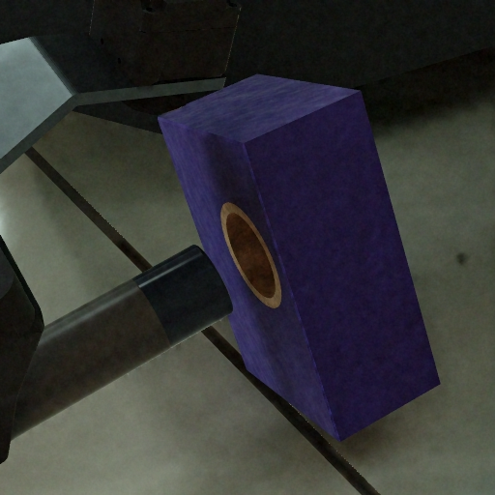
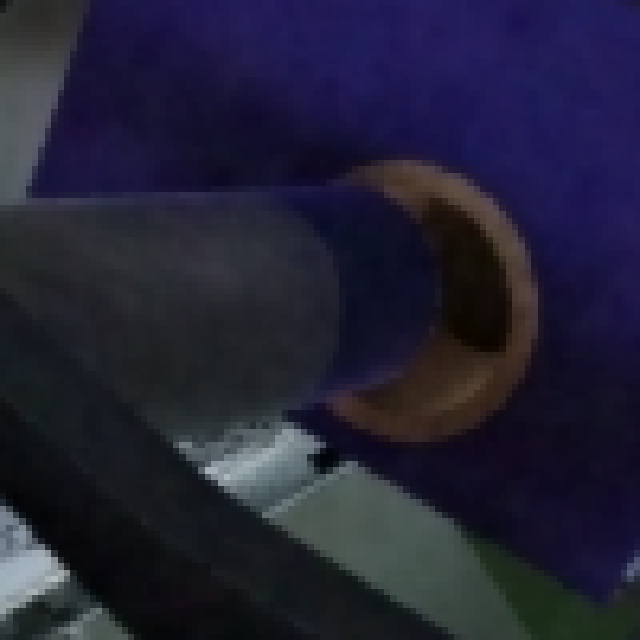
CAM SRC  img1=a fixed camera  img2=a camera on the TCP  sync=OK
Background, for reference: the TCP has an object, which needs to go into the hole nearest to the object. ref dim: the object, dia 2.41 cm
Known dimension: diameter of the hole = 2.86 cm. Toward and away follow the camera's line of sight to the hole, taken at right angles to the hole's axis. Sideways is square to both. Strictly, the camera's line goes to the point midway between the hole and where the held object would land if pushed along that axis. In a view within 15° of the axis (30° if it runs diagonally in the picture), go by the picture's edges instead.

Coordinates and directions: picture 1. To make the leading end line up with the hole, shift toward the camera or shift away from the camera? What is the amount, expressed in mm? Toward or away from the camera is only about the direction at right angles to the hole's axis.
toward, 4.2 mm
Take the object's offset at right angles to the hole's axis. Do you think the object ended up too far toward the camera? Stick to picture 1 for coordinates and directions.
No
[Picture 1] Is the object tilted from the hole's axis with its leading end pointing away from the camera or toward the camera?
toward
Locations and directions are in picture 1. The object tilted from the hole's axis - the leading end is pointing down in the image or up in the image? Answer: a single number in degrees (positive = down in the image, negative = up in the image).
-3
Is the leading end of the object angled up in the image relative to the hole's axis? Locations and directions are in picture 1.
yes
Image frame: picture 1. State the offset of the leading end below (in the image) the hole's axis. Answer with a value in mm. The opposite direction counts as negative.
1.2
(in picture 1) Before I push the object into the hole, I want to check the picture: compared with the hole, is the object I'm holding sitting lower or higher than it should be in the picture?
lower
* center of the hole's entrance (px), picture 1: [250, 255]
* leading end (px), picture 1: [212, 278]
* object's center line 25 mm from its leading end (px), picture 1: [141, 318]
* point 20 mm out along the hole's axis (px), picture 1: [193, 283]
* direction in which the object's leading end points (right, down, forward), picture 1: [0.85, -0.47, 0.24]
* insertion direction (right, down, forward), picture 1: [0.85, -0.42, 0.31]
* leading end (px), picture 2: [348, 286]
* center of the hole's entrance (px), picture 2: [402, 303]
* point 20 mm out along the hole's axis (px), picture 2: [327, 335]
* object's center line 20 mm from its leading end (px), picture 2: [252, 303]
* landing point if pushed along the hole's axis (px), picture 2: [394, 269]
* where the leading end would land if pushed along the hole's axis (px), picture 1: [248, 261]
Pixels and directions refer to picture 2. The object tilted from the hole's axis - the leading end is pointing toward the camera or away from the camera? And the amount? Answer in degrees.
toward, 1°
